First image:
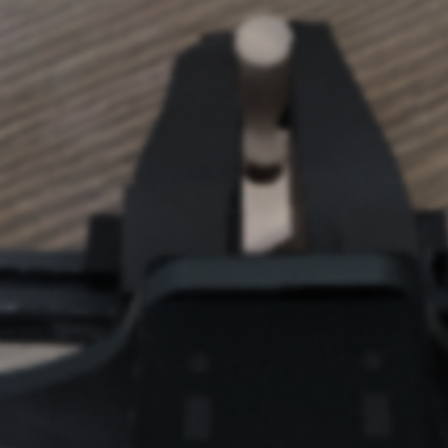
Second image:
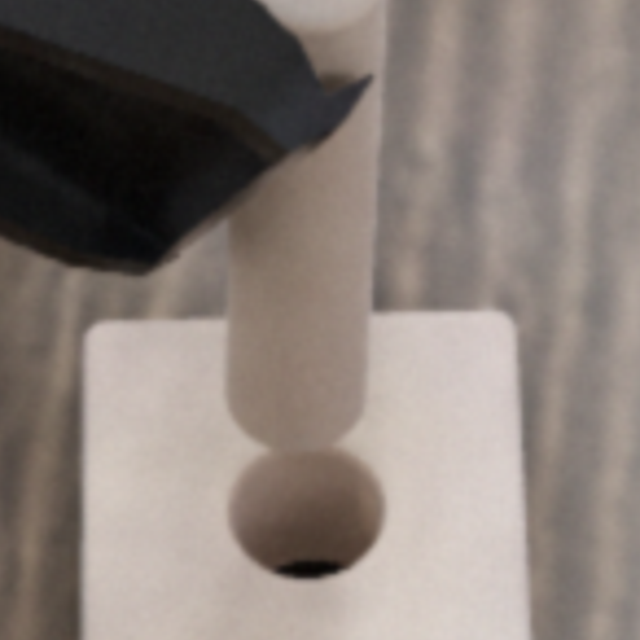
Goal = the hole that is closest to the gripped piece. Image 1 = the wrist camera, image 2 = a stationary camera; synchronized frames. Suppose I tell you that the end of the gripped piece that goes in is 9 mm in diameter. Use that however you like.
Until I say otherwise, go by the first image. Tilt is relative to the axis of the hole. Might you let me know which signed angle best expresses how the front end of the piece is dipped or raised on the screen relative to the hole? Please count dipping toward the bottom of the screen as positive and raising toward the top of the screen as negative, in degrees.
+3.4°
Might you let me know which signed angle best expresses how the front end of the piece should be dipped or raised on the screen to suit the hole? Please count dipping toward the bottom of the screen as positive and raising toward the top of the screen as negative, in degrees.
-3.4°
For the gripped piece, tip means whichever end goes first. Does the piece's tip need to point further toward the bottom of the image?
No
